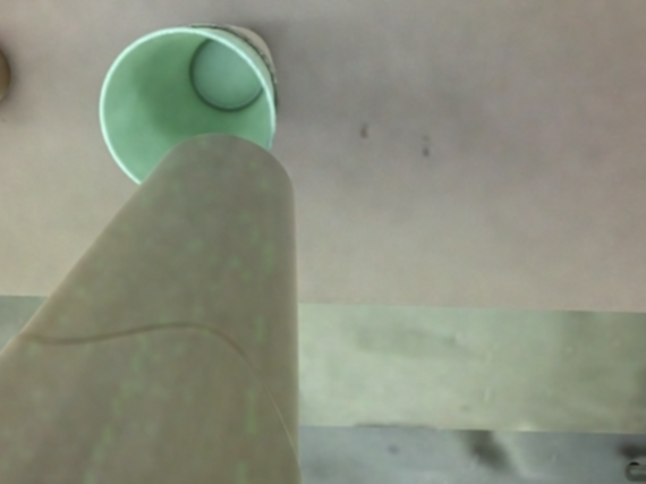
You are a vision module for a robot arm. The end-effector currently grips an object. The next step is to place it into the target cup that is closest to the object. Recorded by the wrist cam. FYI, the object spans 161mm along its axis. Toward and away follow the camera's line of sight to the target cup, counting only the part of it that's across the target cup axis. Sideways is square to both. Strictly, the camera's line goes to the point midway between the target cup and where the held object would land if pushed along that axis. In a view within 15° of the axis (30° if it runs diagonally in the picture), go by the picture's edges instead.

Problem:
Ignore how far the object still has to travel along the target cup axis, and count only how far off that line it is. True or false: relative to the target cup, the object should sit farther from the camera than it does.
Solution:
False

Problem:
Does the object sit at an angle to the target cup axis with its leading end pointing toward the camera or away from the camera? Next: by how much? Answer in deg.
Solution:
Toward, 11°

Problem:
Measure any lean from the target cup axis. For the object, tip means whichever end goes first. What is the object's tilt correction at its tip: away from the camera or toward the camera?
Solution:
The tip needs 11° away from the camera.
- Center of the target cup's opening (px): (184,120)
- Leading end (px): (223,196)
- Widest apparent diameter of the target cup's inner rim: 171 px
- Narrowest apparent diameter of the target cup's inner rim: 159 px
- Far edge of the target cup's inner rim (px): (149,188)
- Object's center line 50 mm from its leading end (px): (197,271)
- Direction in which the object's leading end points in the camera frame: [0.17, -0.48, 0.86]
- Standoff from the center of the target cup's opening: 24 mm
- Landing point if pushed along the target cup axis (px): (230,177)
